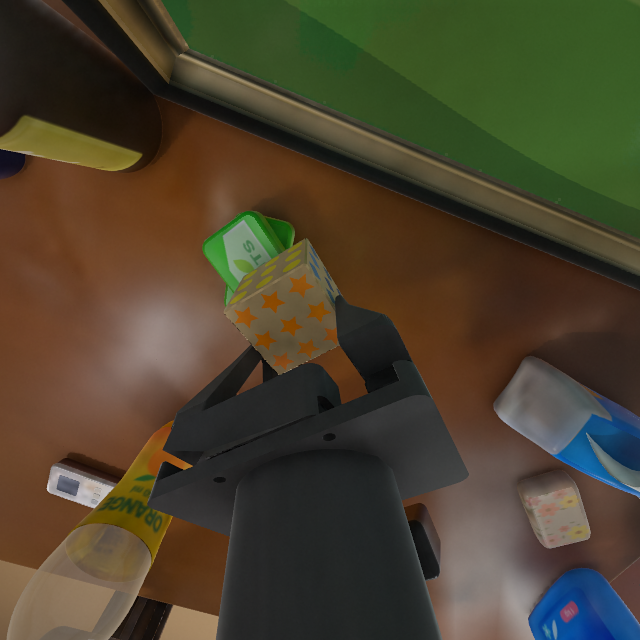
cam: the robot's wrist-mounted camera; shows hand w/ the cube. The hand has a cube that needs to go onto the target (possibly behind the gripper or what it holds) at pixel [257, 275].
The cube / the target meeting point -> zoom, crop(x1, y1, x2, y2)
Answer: crop(120, 110, 460, 450)
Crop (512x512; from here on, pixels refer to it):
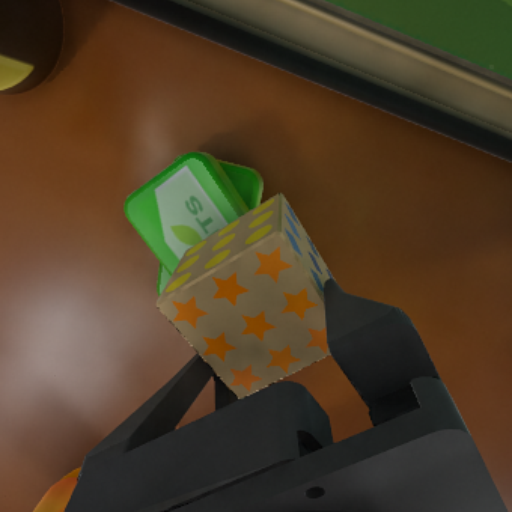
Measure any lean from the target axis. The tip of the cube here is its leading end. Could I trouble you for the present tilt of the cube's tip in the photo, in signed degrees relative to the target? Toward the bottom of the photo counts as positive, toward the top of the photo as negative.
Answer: -9°
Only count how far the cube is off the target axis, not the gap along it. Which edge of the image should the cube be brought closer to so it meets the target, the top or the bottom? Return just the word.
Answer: top
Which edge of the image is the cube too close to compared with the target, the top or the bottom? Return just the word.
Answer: bottom
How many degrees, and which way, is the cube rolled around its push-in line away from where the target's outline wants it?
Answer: 2° clockwise.
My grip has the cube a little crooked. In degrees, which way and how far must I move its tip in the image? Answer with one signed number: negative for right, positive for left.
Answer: -4°
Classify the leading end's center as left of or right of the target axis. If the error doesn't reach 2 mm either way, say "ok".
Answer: Right
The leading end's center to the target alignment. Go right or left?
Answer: Left
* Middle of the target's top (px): x=206, y=248
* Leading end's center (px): x=263, y=268
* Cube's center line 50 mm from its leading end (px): x=257, y=319
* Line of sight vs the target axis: 19 deg
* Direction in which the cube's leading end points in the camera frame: [-0.03, -0.50, 0.87]
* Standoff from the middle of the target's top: 11 mm
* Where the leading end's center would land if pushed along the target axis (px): x=266, y=263
